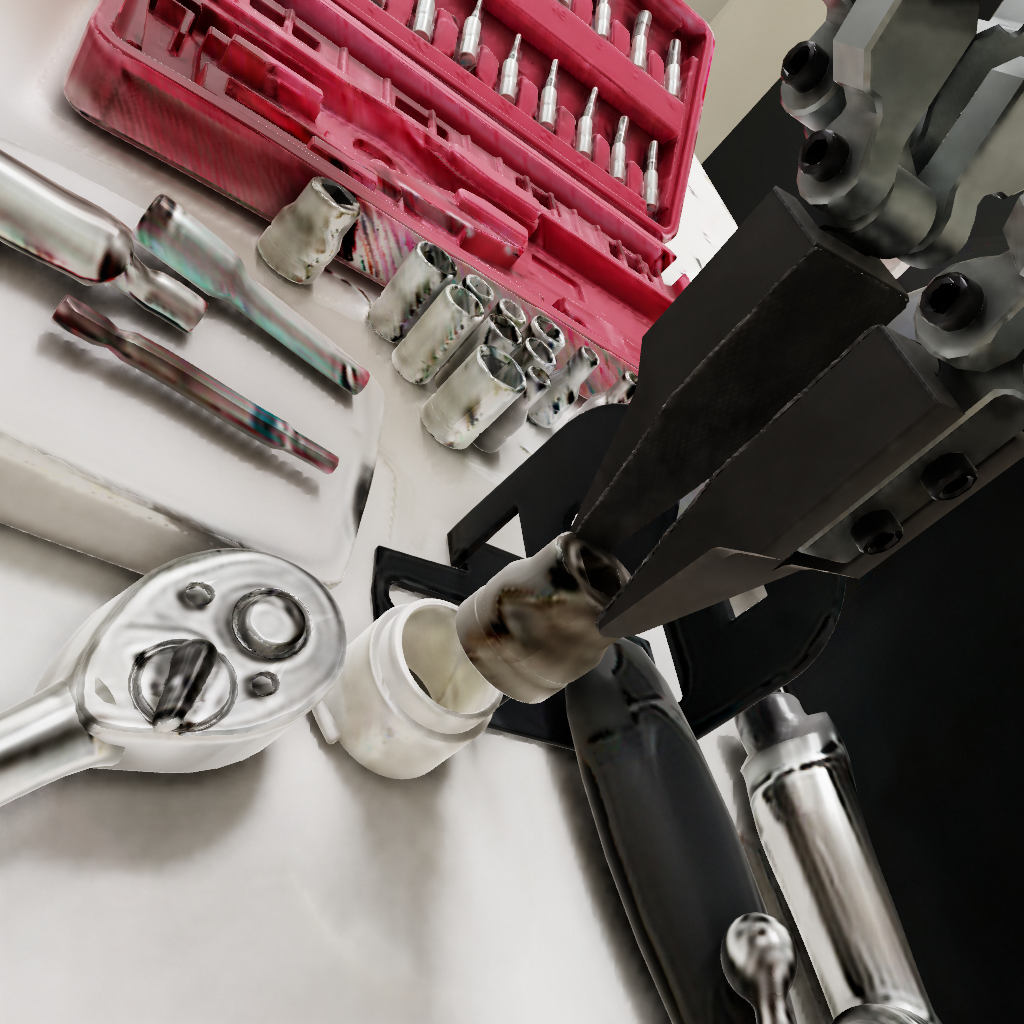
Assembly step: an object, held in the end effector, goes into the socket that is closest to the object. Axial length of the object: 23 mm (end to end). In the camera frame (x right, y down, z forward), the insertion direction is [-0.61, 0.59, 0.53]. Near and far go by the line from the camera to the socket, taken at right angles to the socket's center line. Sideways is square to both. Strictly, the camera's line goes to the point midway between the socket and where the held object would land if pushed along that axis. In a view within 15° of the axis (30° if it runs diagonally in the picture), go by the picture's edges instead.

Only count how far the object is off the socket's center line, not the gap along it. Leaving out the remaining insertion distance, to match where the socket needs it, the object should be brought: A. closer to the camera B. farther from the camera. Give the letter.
B
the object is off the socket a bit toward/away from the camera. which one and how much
toward, 1.9 mm
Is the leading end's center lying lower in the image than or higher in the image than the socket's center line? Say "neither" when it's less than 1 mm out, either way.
Lower
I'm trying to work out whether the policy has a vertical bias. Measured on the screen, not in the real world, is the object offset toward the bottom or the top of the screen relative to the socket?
Bottom
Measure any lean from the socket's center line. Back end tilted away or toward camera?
away
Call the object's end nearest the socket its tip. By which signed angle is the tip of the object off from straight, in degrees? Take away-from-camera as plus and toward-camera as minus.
-2°
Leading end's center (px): [502, 651]
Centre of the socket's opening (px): [452, 657]
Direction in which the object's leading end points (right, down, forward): [-0.64, 0.59, 0.50]
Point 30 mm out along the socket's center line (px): [565, 559]
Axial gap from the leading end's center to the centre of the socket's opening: 1.06 cm
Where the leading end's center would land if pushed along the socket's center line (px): [464, 683]
